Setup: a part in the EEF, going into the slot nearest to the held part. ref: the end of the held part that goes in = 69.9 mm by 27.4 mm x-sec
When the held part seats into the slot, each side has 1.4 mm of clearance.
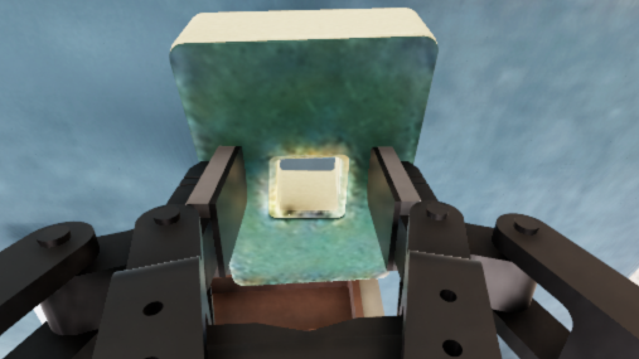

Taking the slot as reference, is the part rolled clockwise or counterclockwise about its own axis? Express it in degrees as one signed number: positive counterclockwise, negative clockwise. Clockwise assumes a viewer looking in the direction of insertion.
-1

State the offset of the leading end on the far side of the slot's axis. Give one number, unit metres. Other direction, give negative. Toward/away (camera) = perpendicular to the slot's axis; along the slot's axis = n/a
0.0101

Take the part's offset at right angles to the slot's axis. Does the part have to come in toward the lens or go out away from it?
in

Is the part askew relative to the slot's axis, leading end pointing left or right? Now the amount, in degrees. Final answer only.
Right, 1 degree

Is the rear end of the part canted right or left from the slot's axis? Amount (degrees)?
Left, 1 degree
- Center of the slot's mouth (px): [278, 301]
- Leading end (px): [312, 258]
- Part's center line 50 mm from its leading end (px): [310, 179]
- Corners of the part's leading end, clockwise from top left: [245, 239], [376, 234], [385, 279], [237, 287]
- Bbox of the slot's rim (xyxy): [191, 271, 357, 337]
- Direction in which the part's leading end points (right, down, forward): [-0.05, 0.78, 0.63]
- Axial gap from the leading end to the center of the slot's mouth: 0.0171 m
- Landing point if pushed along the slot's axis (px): [312, 280]
